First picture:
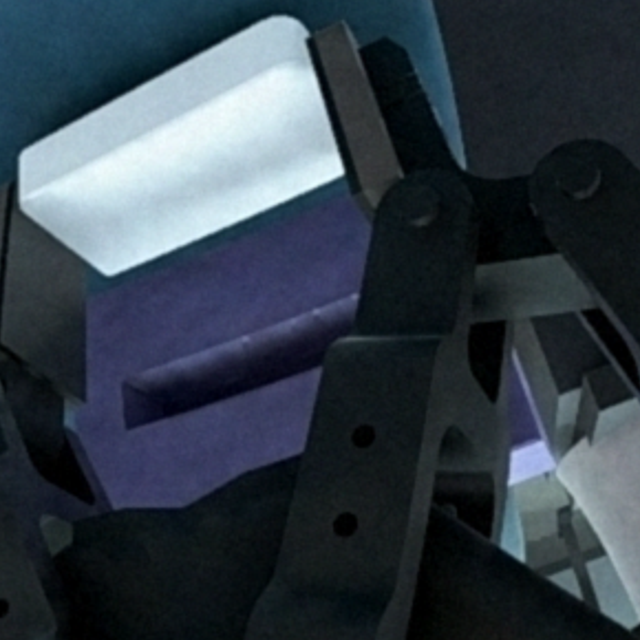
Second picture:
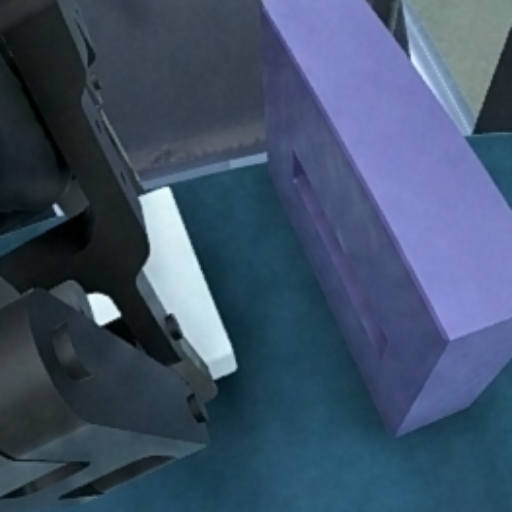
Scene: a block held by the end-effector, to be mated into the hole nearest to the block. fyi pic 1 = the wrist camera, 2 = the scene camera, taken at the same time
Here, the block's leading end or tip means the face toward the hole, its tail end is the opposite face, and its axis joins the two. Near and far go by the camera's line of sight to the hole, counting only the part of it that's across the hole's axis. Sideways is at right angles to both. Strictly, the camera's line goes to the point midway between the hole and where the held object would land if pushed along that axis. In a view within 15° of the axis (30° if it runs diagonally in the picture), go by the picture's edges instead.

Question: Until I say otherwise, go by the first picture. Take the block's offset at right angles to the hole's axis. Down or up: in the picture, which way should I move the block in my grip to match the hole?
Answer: down

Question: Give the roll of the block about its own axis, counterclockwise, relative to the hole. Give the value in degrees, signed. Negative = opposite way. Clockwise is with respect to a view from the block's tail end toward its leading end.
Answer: 0.7
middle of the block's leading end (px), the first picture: (230, 198)
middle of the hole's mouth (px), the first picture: (239, 366)
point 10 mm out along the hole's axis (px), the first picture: (217, 349)
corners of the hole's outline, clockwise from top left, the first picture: (120, 379), (358, 292), (373, 346), (125, 431)
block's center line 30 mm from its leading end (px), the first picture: (146, 109)
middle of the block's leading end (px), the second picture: (200, 272)
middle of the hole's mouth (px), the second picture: (334, 249)
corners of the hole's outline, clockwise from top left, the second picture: (292, 148), (388, 341), (381, 362), (293, 178)
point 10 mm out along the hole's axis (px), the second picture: (295, 262)
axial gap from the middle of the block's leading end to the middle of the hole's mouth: 31.2 mm
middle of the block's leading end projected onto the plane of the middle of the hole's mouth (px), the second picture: (308, 234)
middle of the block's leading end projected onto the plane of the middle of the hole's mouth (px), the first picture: (295, 270)
